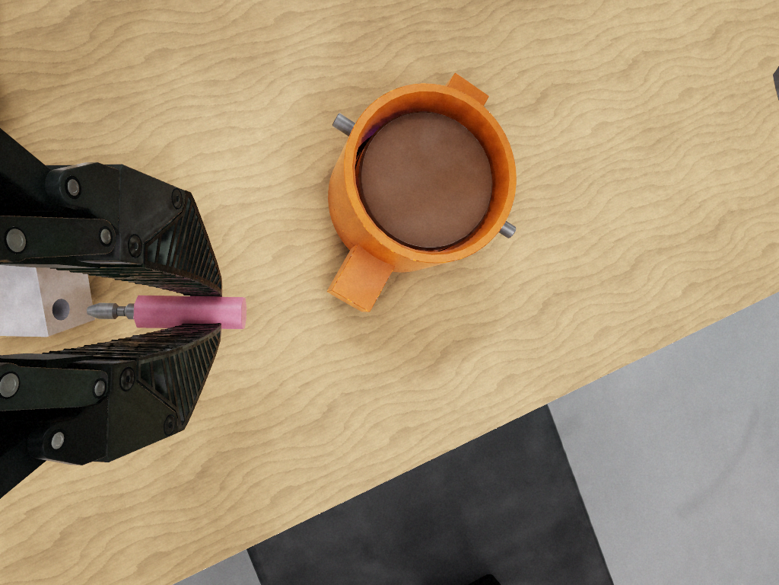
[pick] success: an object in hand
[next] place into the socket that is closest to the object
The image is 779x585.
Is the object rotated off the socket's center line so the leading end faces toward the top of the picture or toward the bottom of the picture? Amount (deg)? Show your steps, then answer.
Leading end at [88, 310]
50 mm back along its center line: [227, 312]
If it were straight, that would be at [212, 312]
The difference has a component of 0.8 px toward the bottom of the picture
At about 2.75 px/mm, that's 0.8 / 2.75 = 0.3 mm
Its rear end leans asin(0.3 / 50) = 0° that way
So: 0°

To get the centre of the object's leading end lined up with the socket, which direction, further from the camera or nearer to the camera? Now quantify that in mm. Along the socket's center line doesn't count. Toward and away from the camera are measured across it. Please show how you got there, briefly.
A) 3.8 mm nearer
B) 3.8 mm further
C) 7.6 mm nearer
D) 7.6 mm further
Leading end at [88, 310], socket at [61, 309]
Gap along the axis ≈ 15.2 mm
Pushed straight in, it lands at [52, 310]
Its miss has a component of 8.3 px nearer to the camera
Scale that way ≈ 2.17 px/mm
Offset = 8.3 / 2.17 = 3.8 mm
So: B

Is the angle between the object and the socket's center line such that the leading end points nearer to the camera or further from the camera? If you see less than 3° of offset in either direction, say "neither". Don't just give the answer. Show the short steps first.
If it were straight, the object would be seen about 49° from end-on
It's seen about 67° from end-on
Its rear end leans 67 - 49 = 18° further from the camera, so its leading end points nearer to the camera
So: Nearer

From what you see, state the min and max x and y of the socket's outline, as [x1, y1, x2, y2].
[52, 298, 69, 320]

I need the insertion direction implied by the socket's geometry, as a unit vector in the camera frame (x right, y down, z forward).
[-0.98, 0.00, 0.20]

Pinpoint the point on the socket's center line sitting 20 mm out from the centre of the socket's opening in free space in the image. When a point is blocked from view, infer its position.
[107, 310]

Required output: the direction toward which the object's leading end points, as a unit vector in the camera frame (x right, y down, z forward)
[-0.99, -0.02, -0.12]
